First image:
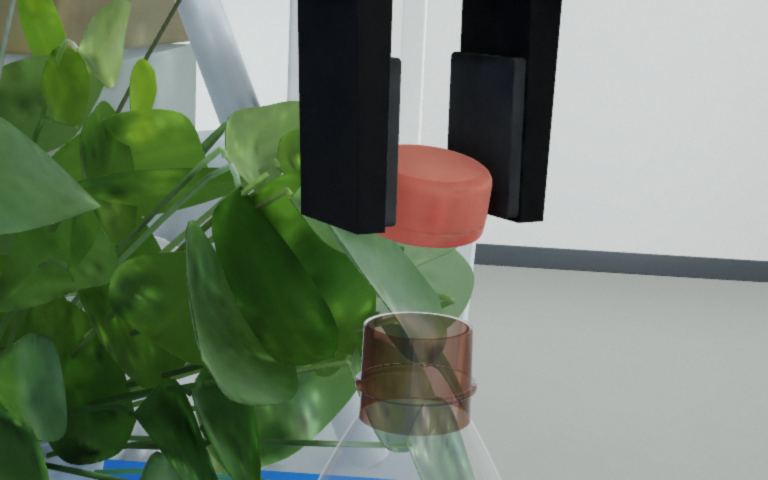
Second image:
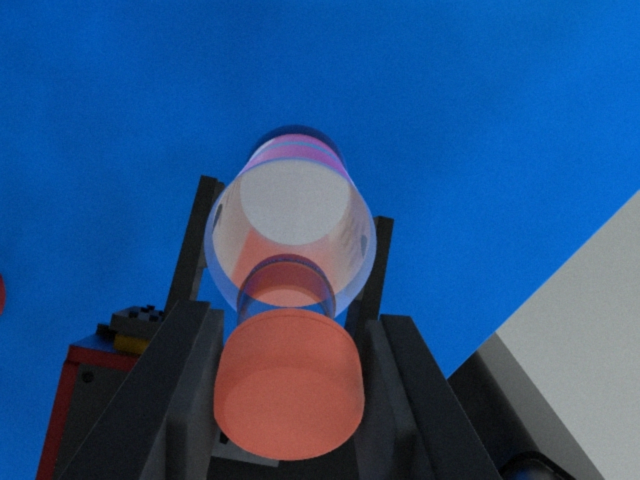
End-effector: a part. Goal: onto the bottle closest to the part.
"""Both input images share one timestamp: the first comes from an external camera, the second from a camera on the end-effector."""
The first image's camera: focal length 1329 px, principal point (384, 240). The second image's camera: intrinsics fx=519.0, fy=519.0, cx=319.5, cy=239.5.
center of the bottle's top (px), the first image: (418, 325)
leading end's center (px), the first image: (419, 223)
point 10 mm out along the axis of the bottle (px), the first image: (420, 283)
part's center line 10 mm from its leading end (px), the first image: (425, 183)
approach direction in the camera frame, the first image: [-0.04, 0.98, 0.20]
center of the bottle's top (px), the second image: (284, 328)
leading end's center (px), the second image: (290, 361)
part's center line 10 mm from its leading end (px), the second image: (288, 395)
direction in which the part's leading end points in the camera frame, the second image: [-0.01, -0.49, 0.87]
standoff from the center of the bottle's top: 0.0230 m
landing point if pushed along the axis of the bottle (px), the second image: (292, 313)
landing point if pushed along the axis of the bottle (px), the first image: (414, 319)
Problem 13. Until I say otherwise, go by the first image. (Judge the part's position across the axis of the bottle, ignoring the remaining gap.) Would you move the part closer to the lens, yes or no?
Yes
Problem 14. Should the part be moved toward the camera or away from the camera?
toward the camera
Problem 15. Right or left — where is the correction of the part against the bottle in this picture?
Right
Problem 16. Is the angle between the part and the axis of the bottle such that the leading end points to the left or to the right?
left
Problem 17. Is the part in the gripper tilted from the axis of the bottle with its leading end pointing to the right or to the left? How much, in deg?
6° left
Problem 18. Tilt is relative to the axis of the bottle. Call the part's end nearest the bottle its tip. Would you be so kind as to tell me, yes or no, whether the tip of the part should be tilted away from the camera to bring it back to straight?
No
